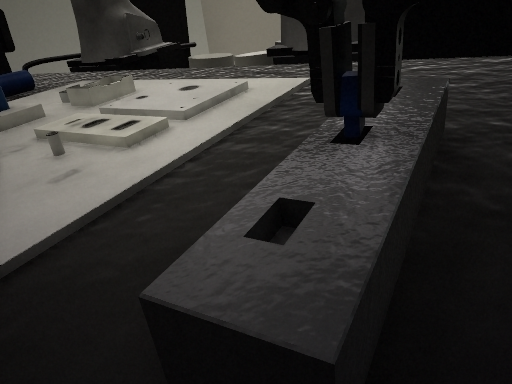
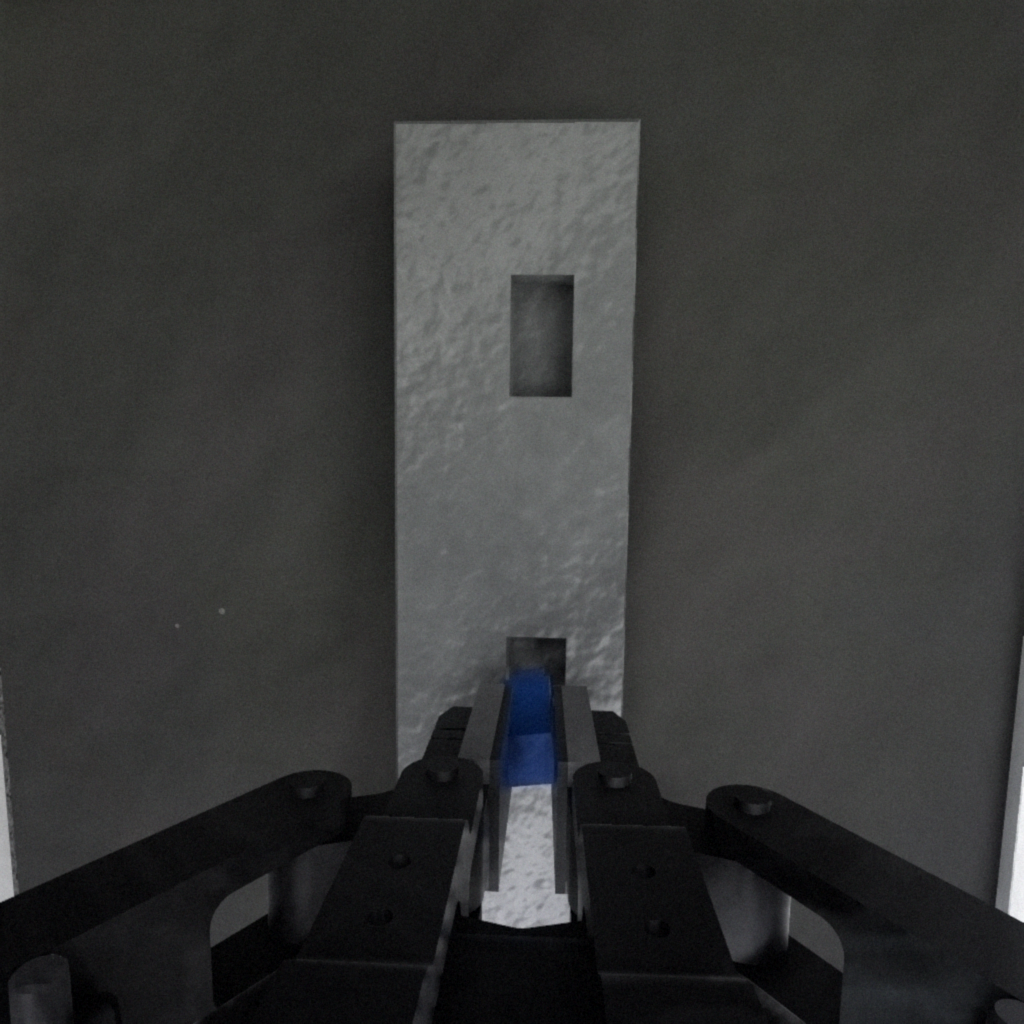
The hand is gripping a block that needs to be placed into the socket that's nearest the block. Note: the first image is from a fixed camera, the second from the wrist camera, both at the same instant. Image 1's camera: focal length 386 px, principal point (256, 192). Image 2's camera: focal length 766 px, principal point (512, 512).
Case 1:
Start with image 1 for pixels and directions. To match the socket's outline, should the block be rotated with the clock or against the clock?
with
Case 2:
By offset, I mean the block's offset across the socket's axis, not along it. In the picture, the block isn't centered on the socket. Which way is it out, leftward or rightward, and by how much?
Rightward, 1.4 mm
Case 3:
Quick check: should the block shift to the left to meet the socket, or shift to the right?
It should shift to the left.
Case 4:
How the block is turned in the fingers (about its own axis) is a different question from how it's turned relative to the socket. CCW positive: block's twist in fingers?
+7°
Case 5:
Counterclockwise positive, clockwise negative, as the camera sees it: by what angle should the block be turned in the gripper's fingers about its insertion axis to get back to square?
-7°
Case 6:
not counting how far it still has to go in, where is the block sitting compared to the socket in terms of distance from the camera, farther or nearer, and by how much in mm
farther, 3.4 mm
